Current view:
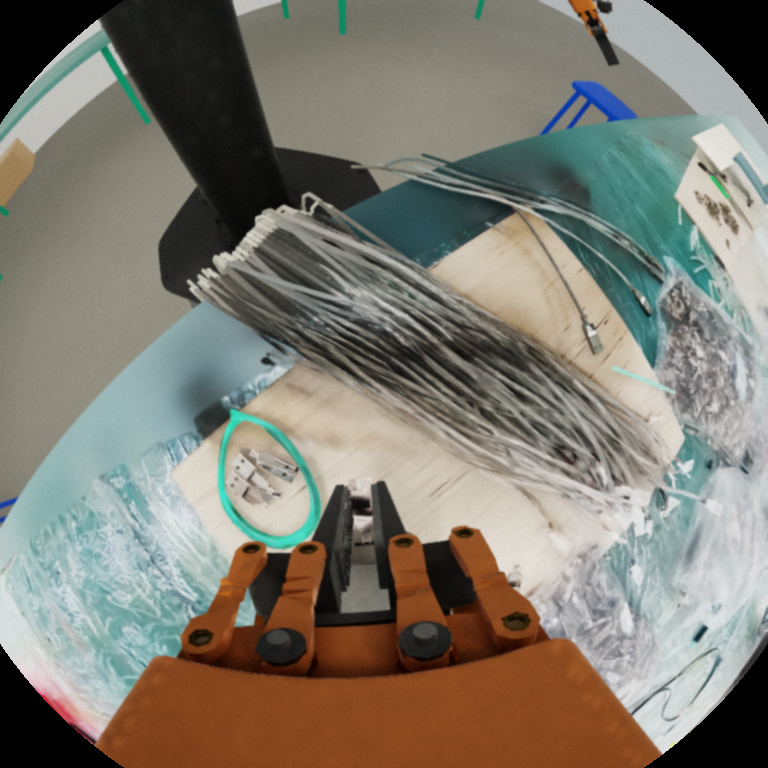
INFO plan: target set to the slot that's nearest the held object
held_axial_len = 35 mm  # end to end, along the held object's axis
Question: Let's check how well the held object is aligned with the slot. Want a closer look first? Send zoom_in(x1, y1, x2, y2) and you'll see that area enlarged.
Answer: zoom_in(320, 460, 450, 590)
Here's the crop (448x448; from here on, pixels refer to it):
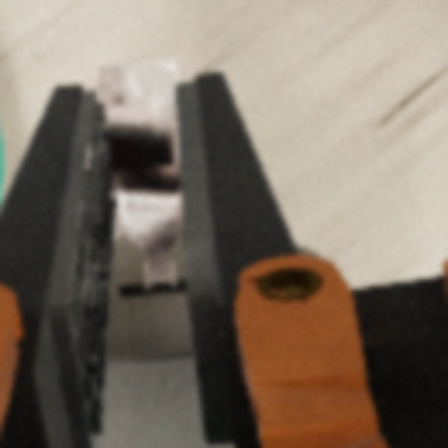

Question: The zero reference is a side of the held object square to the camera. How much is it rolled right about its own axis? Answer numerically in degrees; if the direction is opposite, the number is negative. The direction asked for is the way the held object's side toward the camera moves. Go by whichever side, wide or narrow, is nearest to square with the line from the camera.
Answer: -3

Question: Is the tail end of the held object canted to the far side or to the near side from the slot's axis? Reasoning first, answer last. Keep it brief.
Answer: If it were straight, the held object would be seen about 70° from end-on
It's seen about 77° from end-on
Its tail end leans 77 - 70 = 7° to the far side, so its leading end points to the near side
So: Far side
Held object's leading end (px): (161, 285)
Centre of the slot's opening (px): (158, 288)
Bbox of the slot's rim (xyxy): [115, 278, 201, 297]
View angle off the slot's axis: 70 degrees
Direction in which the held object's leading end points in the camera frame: [0.11, 0.96, -0.26]
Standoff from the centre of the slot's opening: 1.9 mm
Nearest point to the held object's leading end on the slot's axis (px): (157, 276)
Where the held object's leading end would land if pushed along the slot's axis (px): (162, 296)
